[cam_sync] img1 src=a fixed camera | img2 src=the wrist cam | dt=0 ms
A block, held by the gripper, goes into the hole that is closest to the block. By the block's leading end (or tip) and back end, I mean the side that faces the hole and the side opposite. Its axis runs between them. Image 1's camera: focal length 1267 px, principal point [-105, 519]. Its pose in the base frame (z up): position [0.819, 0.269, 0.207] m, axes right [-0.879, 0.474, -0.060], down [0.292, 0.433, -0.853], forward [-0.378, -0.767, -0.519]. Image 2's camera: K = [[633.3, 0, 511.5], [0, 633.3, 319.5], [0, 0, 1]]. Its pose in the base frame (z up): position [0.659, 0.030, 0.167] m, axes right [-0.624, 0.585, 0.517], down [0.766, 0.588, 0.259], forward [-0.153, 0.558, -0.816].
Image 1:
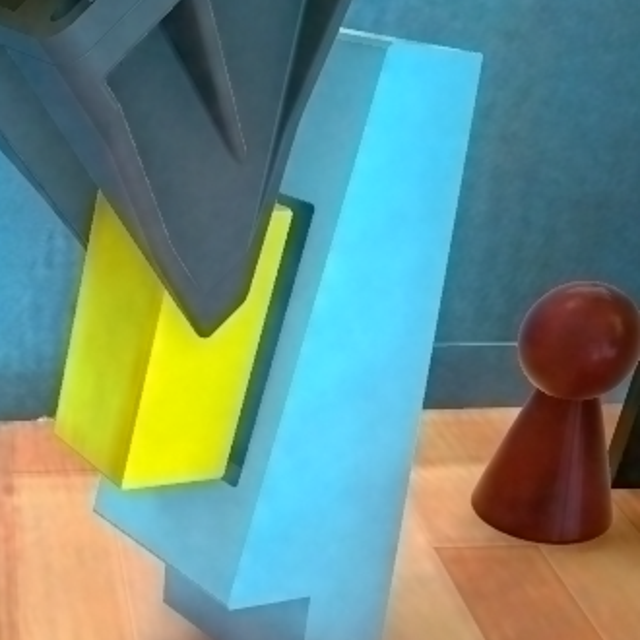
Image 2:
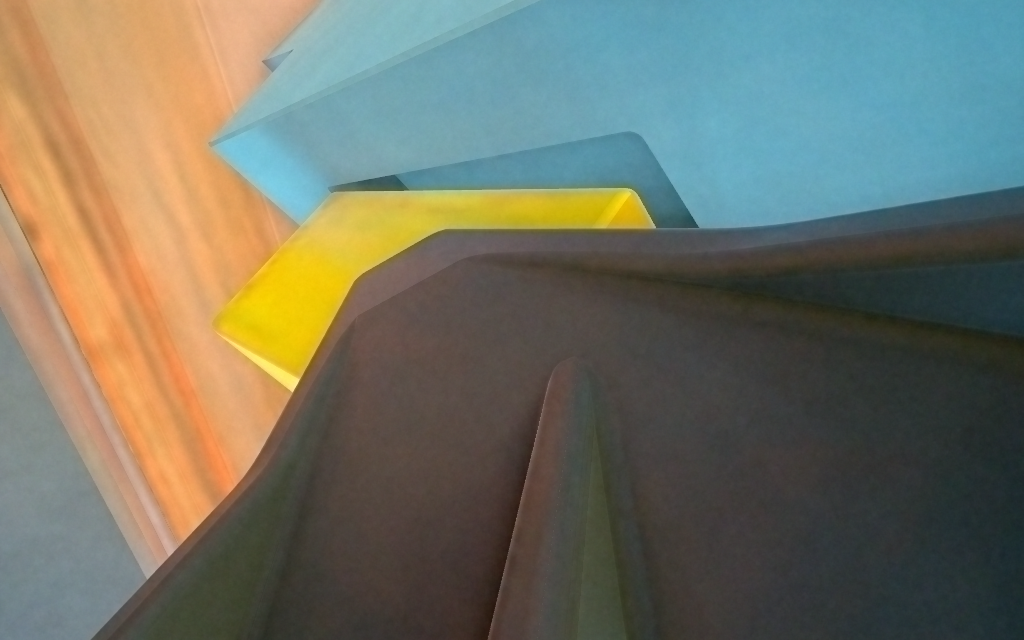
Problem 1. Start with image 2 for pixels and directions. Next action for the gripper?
Tilt the block's back end 5° right, pivoting on its leading end. Twist it 2° counterclockwise, as seen from its back end. Then slide it straight in.
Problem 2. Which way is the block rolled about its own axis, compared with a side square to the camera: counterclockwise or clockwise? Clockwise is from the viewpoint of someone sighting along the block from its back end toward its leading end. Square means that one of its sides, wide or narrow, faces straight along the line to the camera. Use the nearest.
Clockwise
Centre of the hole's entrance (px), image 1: [224, 330]
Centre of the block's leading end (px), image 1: [216, 327]
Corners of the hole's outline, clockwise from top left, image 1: [211, 169], [316, 204], [236, 489], [147, 434]
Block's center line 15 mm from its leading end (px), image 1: [160, 330]
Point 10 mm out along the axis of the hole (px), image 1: [189, 331]
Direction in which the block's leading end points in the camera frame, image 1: [0.90, -0.11, 0.41]
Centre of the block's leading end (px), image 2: [504, 266]
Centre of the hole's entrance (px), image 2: [509, 251]
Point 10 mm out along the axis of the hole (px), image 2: [471, 310]
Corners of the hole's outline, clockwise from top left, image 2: [325, 187], [637, 129], [770, 341], [451, 305]
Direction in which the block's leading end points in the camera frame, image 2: [0.56, -0.76, 0.33]
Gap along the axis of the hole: 0.26 cm
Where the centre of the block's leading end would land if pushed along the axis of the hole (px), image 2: [513, 251]
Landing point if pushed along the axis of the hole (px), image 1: [225, 326]
